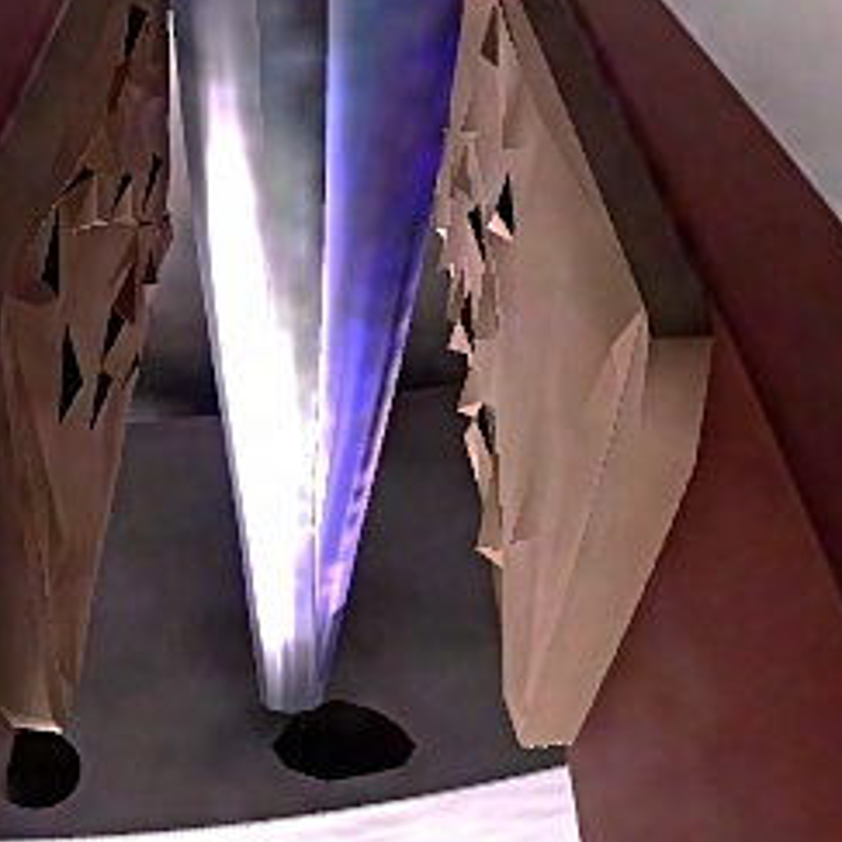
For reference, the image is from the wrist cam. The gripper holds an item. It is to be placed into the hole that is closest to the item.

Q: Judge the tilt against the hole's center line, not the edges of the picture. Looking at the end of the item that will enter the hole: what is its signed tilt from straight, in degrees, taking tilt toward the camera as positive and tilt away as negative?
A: 4°
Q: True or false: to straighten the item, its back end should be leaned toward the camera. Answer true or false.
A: true
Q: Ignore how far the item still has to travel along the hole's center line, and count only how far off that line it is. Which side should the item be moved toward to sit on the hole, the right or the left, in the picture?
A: right
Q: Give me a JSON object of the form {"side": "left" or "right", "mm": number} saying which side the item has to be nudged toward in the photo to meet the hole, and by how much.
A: {"side": "right", "mm": 5.0}
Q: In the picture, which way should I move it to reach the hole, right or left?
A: right
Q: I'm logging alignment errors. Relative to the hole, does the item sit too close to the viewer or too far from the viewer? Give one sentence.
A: It sits too far from the viewer.
